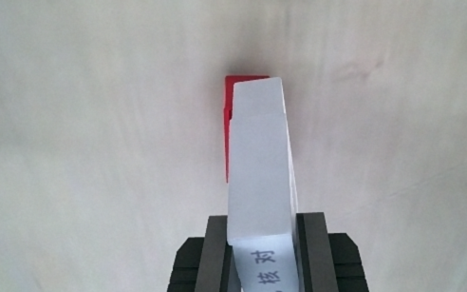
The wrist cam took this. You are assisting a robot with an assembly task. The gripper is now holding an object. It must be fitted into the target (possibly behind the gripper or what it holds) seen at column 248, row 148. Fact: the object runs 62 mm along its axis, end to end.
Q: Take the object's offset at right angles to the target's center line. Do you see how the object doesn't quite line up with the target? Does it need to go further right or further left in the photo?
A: It needs to go further left.

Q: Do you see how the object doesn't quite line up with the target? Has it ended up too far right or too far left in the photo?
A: It's ended up too far right.

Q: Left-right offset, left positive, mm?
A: -6.1 mm

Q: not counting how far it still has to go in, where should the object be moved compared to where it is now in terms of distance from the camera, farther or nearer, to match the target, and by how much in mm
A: farther, 17.6 mm

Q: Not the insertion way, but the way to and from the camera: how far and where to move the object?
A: 17.6 mm farther from the camera

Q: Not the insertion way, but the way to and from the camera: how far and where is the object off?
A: 17.6 mm too close to the camera

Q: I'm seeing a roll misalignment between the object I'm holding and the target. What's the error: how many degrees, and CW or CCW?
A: 10° CCW

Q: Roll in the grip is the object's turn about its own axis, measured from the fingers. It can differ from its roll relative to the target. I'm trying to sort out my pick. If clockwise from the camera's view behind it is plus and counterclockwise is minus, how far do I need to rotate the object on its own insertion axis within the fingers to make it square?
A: 6°

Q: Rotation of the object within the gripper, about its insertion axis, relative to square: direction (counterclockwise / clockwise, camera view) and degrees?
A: counterclockwise, 6°

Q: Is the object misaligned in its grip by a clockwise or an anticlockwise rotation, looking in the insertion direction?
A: Anticlockwise
